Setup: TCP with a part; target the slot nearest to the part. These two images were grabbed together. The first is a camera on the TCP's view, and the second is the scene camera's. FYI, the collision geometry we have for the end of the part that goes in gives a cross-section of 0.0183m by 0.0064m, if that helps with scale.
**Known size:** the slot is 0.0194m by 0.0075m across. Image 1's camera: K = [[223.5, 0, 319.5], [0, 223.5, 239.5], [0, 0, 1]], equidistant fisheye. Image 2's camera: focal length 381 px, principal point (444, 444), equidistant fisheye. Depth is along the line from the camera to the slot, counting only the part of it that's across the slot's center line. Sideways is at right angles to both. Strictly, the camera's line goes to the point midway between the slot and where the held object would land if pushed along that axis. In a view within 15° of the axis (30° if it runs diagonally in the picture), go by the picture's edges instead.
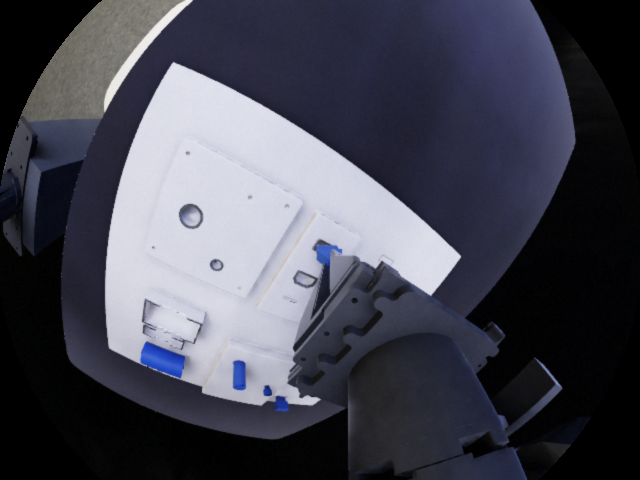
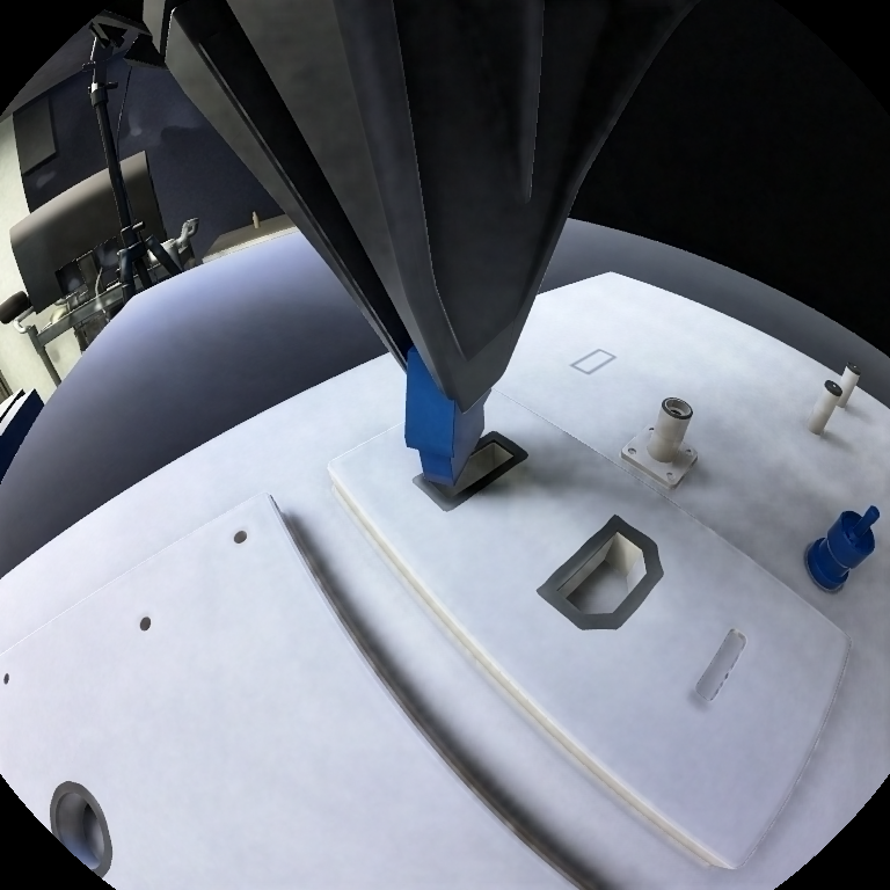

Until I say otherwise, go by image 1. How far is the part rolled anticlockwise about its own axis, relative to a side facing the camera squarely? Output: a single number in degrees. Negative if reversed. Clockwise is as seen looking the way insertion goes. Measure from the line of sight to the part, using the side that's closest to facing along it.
-30
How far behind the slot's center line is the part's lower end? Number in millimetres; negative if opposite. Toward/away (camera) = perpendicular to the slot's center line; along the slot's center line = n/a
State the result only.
-3
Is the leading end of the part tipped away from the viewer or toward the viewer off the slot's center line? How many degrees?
Away, 1°
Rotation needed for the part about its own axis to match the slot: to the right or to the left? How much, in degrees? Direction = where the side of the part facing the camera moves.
Right, 29°
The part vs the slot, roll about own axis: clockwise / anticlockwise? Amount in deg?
Anticlockwise, 29°
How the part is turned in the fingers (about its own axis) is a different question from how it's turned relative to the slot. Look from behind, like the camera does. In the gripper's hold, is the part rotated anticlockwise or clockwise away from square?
It's rotated anticlockwise by 27 degrees.
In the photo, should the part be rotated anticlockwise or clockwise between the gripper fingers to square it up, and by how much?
It should be rotated 27° clockwise between the fingers.
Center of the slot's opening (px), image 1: (326, 249)
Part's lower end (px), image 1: (326, 248)
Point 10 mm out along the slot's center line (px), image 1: (328, 254)
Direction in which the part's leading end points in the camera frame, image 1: [-0.21, -0.41, 0.89]
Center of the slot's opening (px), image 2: (472, 467)
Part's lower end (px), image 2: (456, 452)
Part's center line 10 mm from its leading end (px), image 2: (452, 414)
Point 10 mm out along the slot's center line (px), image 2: (471, 432)
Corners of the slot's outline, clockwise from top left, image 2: (426, 479), (493, 438), (516, 455), (448, 499)
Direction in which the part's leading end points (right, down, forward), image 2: [0.10, 0.73, 0.67]
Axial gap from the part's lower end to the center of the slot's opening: 5 mm
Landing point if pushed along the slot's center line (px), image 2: (457, 467)
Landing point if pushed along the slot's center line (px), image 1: (325, 246)
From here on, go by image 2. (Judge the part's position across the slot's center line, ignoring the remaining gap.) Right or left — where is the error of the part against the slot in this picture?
Left
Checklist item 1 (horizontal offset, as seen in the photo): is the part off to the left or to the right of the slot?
Left
